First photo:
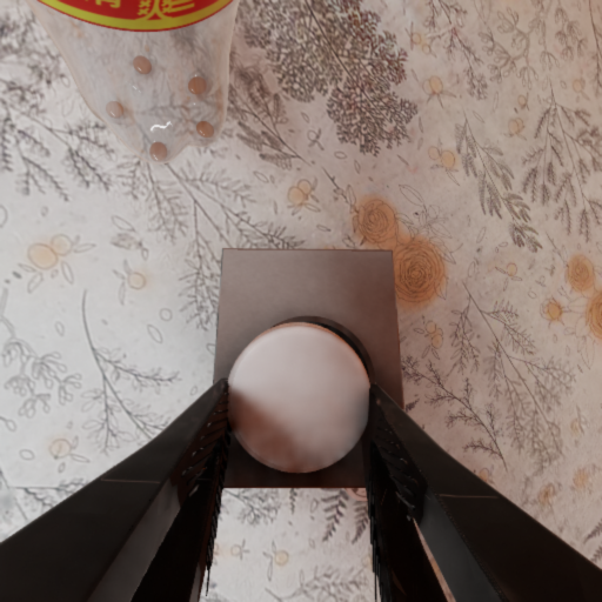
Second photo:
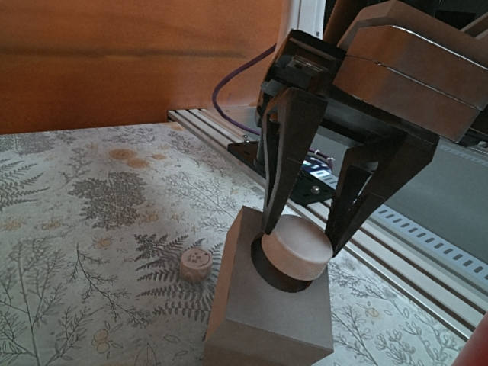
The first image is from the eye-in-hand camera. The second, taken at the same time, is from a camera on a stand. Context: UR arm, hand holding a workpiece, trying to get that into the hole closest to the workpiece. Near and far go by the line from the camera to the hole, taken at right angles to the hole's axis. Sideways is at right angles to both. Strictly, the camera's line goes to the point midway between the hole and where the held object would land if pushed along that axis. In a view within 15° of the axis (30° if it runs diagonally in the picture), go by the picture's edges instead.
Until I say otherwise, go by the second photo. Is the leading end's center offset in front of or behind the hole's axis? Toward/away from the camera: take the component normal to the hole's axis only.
behind

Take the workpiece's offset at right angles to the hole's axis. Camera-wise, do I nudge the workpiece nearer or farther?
nearer

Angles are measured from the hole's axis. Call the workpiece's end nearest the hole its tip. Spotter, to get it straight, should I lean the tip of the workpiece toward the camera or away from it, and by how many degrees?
Away from the camera, 11°
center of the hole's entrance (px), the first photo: (309, 380)
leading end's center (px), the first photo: (298, 388)
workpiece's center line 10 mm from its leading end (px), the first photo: (298, 395)
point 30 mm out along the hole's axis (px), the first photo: (314, 374)
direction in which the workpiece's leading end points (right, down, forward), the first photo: [-0.02, 0.05, 1.00]
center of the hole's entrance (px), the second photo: (283, 258)
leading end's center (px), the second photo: (292, 253)
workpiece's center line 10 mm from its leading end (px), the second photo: (300, 241)
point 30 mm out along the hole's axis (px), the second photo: (308, 230)
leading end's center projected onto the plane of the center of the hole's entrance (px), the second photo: (288, 256)
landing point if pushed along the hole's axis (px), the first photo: (298, 388)
